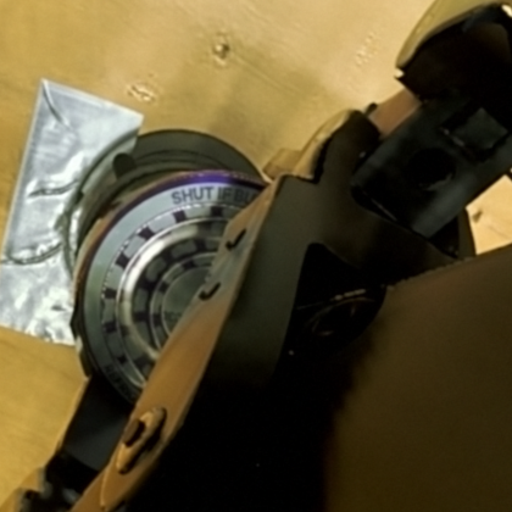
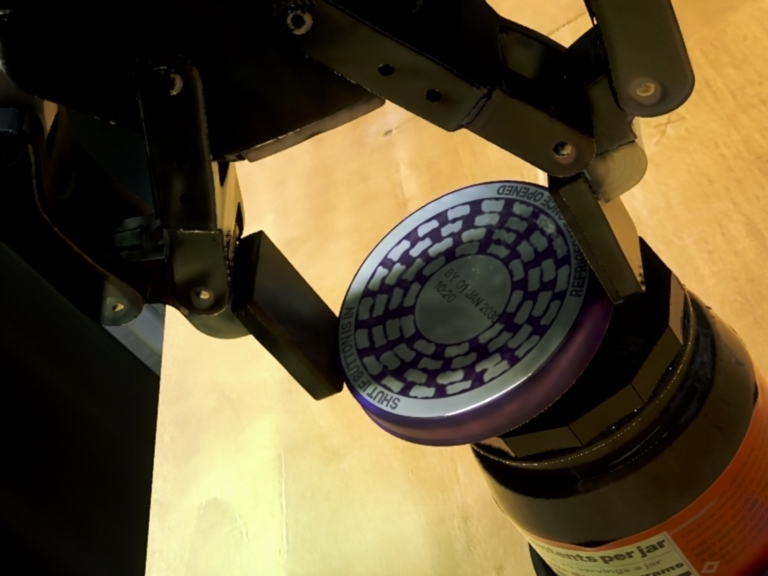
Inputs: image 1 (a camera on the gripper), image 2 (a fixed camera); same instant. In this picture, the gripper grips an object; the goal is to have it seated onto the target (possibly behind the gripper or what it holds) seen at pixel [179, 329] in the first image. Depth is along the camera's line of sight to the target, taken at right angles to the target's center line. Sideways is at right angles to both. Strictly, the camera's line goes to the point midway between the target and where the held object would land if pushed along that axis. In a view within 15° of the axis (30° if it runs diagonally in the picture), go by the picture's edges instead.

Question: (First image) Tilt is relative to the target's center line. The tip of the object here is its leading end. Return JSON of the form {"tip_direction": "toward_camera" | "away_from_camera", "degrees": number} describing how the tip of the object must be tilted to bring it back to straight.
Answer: {"tip_direction": "toward_camera", "degrees": 4}
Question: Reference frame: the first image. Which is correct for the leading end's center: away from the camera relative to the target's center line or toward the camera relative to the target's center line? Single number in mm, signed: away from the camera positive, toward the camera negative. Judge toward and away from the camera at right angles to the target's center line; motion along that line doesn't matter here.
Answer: -8.3
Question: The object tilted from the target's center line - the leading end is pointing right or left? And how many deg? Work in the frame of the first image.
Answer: Right, 7 deg
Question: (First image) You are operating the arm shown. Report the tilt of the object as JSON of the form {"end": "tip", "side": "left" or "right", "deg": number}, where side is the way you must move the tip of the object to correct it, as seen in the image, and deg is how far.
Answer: {"end": "tip", "side": "left", "deg": 7}
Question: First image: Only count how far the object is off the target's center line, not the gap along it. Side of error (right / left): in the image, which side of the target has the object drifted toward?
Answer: Right
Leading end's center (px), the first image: [213, 307]
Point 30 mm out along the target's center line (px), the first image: [180, 374]
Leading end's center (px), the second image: [476, 316]
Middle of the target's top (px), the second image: [547, 327]
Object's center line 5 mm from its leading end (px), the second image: [467, 304]
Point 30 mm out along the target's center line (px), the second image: [484, 241]
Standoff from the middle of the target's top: 10.0 mm
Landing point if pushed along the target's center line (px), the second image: [497, 343]
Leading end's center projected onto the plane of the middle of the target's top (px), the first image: [211, 296]
